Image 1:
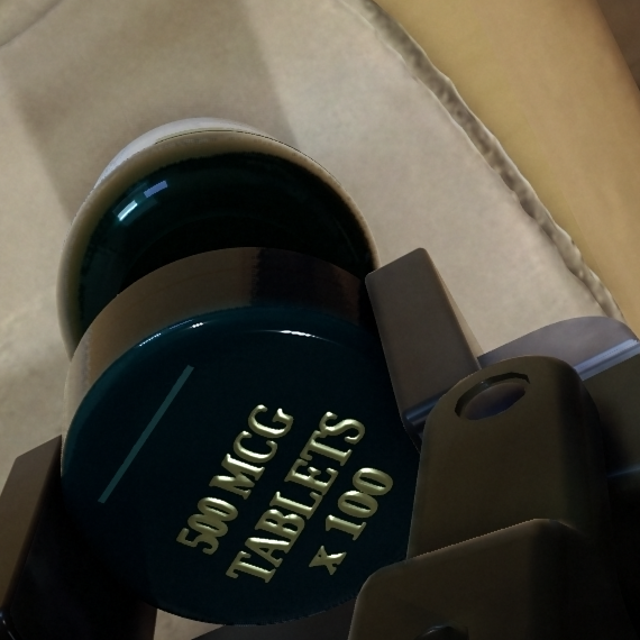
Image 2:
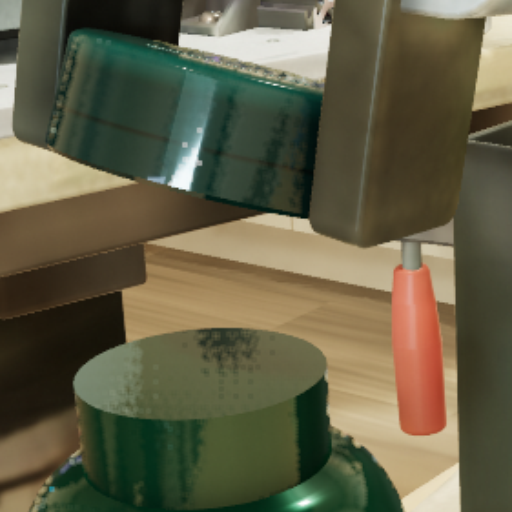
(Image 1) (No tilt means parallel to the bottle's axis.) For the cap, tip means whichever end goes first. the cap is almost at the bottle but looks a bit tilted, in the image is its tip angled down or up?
its tip is angled up.
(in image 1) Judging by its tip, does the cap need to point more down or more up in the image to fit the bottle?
down
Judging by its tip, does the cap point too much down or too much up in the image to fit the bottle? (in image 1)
up
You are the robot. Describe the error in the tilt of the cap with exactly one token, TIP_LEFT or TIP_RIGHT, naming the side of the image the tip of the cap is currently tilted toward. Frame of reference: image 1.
TIP_LEFT
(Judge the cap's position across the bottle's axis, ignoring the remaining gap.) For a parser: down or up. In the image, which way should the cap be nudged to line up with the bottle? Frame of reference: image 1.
up
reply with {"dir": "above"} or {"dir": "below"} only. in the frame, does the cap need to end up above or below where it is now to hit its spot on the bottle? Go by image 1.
{"dir": "above"}
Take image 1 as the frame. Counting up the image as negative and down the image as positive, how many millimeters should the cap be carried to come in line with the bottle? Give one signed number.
-3.5 mm
